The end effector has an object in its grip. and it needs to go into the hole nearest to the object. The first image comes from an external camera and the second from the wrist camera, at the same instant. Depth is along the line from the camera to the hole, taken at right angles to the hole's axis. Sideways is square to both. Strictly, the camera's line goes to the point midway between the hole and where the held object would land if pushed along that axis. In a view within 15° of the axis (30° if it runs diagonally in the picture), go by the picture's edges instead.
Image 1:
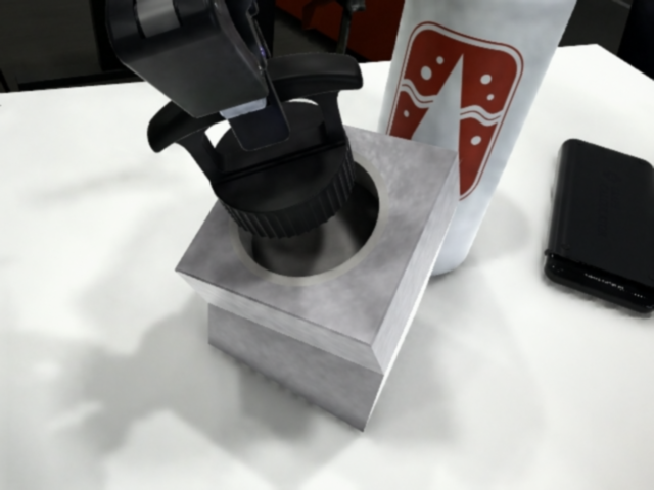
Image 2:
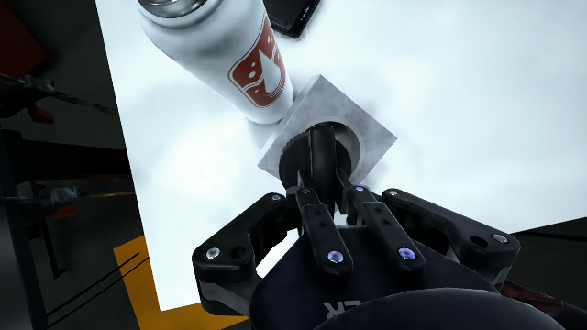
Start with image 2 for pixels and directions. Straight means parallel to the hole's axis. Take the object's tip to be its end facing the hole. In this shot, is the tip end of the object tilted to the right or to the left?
It's tilted to the right.
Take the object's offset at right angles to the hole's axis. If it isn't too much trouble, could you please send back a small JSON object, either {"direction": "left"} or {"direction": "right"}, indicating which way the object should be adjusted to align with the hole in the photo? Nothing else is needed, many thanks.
{"direction": "right"}
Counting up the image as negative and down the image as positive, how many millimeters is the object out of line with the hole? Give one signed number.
+5.6 mm
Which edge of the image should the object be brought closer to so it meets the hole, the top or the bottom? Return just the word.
top
